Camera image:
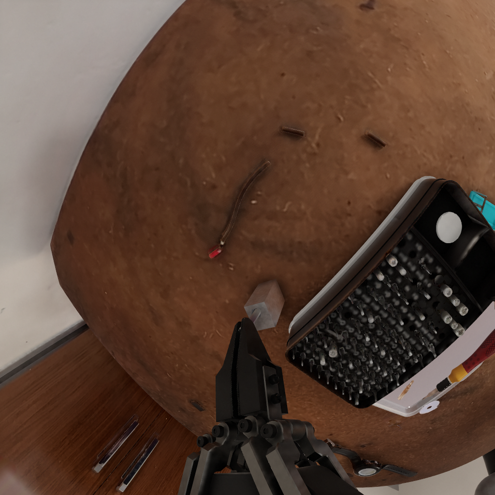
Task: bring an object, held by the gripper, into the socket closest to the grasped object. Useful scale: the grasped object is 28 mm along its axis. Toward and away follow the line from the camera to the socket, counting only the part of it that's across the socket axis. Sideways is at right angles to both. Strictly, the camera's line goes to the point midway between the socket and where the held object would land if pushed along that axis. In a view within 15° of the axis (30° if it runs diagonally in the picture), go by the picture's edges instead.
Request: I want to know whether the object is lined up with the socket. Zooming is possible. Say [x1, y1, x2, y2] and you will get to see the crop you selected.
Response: [200, 270, 300, 370]
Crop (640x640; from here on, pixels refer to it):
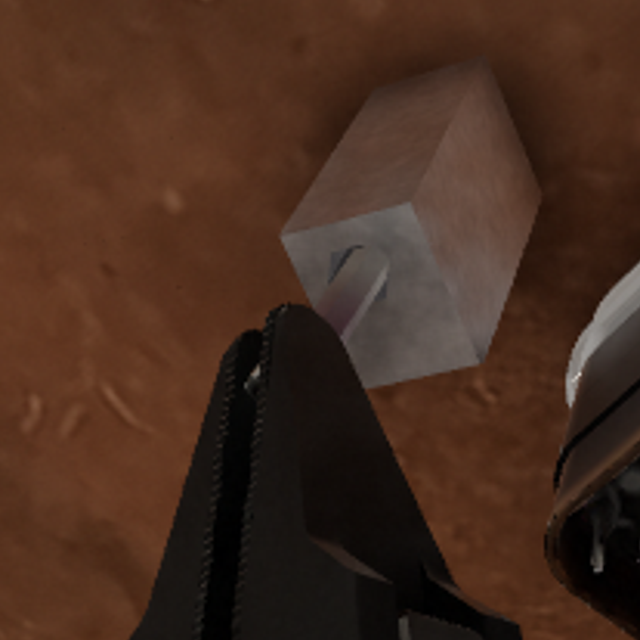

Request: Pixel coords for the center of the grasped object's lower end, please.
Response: [370, 263]

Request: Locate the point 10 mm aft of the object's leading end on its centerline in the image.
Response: [340, 308]

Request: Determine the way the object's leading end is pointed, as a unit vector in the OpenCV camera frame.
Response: [0.34, -0.23, 0.91]

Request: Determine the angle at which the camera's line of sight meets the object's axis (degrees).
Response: 33 deg

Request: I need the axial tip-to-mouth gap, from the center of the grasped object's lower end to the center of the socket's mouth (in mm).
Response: 2.9 mm

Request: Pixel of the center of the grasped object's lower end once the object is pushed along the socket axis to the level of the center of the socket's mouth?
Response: [377, 250]

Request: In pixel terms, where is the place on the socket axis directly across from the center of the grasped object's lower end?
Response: [351, 289]

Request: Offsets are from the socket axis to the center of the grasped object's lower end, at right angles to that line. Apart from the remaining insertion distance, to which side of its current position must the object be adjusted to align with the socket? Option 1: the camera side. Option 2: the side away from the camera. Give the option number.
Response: 2

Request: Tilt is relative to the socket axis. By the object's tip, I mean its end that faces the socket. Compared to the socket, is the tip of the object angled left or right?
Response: Right.

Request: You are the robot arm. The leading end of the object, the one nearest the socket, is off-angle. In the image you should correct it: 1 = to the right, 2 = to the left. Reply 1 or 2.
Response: 2
